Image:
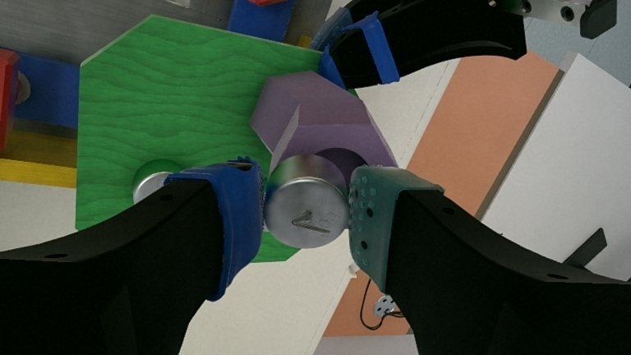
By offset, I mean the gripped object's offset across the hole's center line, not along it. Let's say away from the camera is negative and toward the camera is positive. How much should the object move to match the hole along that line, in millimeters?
-4.8 mm

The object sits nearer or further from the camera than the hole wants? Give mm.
Nearer, 4.8 mm.

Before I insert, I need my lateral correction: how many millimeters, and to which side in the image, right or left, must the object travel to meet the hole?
9.5 mm, right

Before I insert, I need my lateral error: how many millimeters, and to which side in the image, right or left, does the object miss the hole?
9.5 mm, left
